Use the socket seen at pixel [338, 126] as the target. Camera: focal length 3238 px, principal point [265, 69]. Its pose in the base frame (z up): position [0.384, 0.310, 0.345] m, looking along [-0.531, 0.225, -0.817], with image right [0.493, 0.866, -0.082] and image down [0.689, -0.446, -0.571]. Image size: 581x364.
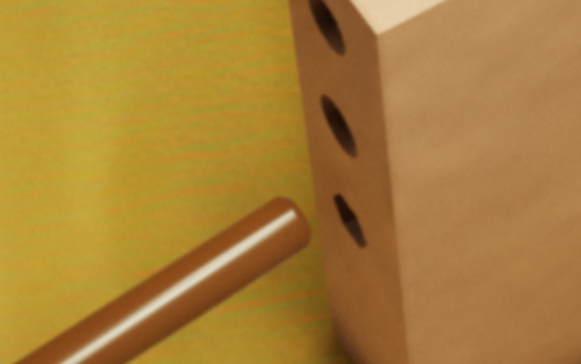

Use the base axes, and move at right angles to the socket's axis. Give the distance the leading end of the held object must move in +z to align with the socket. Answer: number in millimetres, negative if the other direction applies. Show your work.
Move down in the image ≈ -6.6 mm, along [0.86, 0.00, -0.51]
Move away from the camera ≈ -1.2 mm, along [-0.51, 0.00, -0.86]
z: -6.6 × -0.51 + -1.2 × -0.86 = 4.4 mm
Final answer: +4.4
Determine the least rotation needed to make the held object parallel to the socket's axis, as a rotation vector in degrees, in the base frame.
[1, 0, -6]
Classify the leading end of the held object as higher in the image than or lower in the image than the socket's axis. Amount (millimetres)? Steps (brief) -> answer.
Leading end at [297, 217], socket at [338, 126]
Gap along the axis ≈ 8.4 mm
Pushed straight in, it lands at [365, 182]
Its miss has a component of 61.5 px down in the image
Scale that way ≈ 9.29 px/mm
Offset = 61.5 / 9.29 = 6.6 mm
Final answer: Lower, 6.6 mm
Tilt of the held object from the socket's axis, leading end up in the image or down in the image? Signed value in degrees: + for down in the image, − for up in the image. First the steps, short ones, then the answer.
Leading end at [297, 217]
20 mm back along its center line: [144, 316]
If it were straight, that would be at [134, 303]
The difference has a component of 15.4 px down in the image
At about 9.47 px/mm, that's 15.4 / 9.47 = 1.6 mm
Its tail end leans asin(1.6 / 20) = 5° that way, so its leading end points up in the image
Final answer: -5
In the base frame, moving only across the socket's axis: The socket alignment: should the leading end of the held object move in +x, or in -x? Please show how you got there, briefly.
Move down in the image ≈ -6.6 mm, along [0.86, 0.00, -0.51]
Move away from the camera ≈ -1.2 mm, along [-0.51, 0.00, -0.86]
x: -6.6 × 0.86 + -1.2 × -0.51 = -5.1 mm
Final answer: -x
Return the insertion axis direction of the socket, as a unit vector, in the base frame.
[0.00, 1.00, 0.00]
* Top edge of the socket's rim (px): [322, 94]
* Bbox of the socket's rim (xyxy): [320, 94, 357, 158]
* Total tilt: 6°
